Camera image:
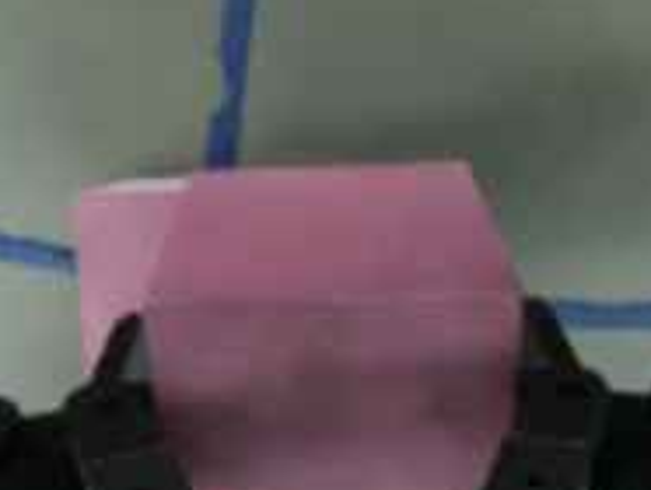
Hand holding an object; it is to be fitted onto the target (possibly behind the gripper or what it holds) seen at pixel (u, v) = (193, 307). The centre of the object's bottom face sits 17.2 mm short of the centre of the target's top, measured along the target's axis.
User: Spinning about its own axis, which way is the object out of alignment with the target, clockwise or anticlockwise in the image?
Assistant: It's out clockwise.
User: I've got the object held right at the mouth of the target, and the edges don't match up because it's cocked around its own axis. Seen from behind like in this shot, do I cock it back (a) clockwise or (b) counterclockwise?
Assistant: b
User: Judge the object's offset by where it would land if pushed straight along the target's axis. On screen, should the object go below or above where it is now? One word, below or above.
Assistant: below
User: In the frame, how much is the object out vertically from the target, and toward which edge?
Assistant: 9.8 mm, toward the top edge
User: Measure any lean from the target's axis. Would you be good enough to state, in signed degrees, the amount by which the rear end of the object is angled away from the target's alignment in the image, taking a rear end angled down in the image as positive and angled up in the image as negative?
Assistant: +18.0°
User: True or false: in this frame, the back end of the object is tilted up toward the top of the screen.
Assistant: False
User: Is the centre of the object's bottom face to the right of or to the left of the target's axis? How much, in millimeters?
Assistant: right, 33.3 mm
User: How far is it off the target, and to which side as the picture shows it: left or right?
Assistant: 33.3 mm to the right
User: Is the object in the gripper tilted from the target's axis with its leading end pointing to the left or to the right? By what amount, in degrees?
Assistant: left, 0.1°
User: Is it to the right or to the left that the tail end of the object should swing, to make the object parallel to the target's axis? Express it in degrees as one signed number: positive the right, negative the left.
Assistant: -0.1
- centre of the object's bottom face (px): x=331, y=283
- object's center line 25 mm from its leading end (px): x=333, y=342
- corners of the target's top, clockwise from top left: x=68, y=193, x=304, y=181, x=322, y=414, x=91, y=420
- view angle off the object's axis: 28.6°
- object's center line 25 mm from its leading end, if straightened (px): x=333, y=306
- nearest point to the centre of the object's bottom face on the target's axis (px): x=183, y=323
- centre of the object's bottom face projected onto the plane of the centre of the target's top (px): x=330, y=270
